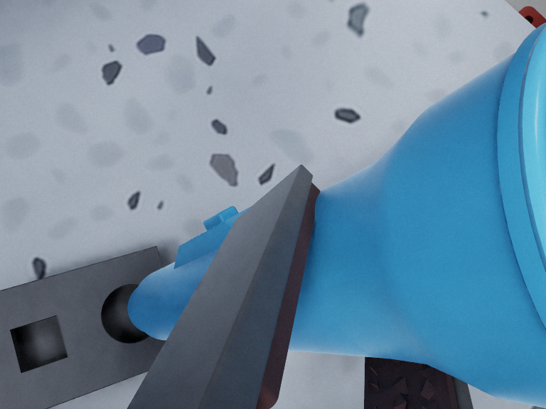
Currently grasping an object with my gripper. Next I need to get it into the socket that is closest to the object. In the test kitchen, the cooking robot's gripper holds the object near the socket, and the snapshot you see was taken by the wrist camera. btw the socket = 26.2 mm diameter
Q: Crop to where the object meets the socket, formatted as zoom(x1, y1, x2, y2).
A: zoom(60, 229, 240, 409)
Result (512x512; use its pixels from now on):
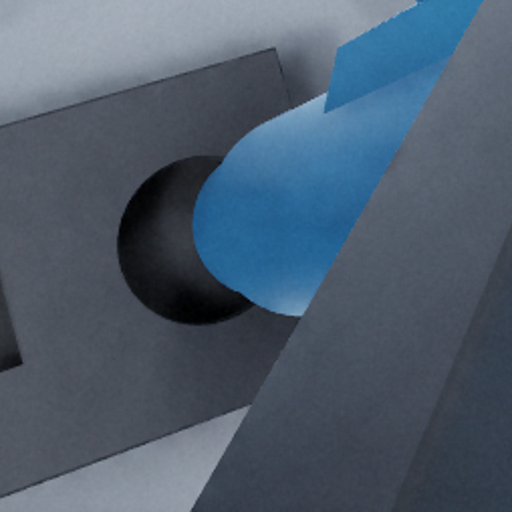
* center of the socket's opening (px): [204, 239]
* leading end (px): [262, 222]
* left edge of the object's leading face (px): [190, 220]
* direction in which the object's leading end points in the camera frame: [-0.49, 0.23, 0.84]
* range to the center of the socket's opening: 24.2 cm
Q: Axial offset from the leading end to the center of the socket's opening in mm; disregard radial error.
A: Hard to tell when looking along the axis: probably 0 to 9 mm. A look from the side would settle it.
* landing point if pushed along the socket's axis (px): [261, 222]
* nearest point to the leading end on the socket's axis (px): [205, 238]
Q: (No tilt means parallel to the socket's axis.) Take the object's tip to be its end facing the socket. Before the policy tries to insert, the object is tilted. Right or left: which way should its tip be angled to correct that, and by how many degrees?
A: Right, 11 degrees
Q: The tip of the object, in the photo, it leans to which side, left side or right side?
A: left
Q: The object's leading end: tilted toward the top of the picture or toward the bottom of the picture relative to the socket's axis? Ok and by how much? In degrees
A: down, 2°
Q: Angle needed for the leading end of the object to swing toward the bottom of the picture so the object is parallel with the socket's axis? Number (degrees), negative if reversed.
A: -2
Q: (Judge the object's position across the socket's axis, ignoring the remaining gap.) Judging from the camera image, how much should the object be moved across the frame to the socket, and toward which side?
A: 8.6 mm toward the left
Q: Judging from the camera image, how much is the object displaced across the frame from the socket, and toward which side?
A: 8.6 mm toward the right
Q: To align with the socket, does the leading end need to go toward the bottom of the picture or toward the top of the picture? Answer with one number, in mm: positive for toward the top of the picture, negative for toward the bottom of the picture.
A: -2.6
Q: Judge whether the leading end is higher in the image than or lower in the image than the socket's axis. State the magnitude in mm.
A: higher, 2.6 mm
